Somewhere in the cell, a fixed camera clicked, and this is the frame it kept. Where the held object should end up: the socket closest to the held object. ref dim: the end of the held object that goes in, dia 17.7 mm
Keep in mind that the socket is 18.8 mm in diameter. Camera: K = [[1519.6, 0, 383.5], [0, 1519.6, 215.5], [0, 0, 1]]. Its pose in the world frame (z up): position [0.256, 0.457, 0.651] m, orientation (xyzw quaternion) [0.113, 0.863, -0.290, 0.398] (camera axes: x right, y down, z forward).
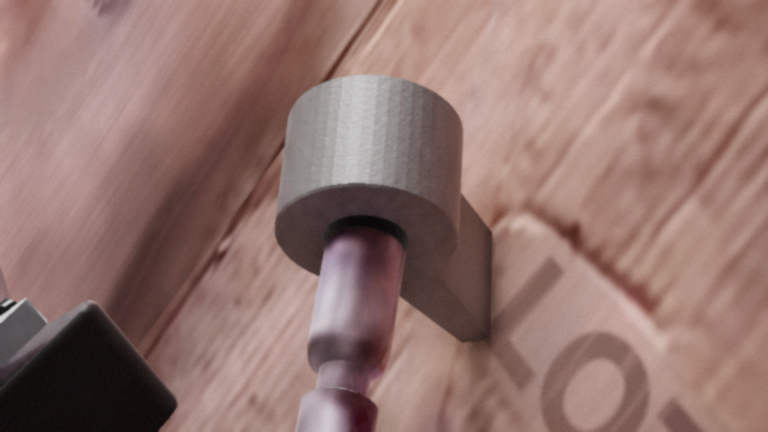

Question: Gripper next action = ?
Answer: Swing the held object's back end 4° right, pivoting on its leading end. Move the held object 1.8 mm farther from the camera. Then slide it straight in.

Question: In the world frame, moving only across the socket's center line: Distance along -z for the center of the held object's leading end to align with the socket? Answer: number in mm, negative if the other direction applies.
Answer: 1.0

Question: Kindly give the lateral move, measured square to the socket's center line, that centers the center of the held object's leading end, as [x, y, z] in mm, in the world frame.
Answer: [1.5, -0.1, -1.0]

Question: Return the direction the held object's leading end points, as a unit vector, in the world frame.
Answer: [-0.08, -0.99, -0.06]
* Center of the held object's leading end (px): (365, 247)
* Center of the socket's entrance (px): (366, 239)
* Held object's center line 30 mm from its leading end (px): (345, 366)
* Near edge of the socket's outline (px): (368, 215)
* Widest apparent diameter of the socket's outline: 84 px
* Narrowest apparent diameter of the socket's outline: 46 px
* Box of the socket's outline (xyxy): [324, 215, 408, 261]
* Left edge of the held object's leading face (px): (325, 242)
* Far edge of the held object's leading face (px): (364, 269)
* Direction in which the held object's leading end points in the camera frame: [0.13, -0.81, 0.57]
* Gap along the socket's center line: 3.5 mm
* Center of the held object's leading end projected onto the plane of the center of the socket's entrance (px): (367, 234)
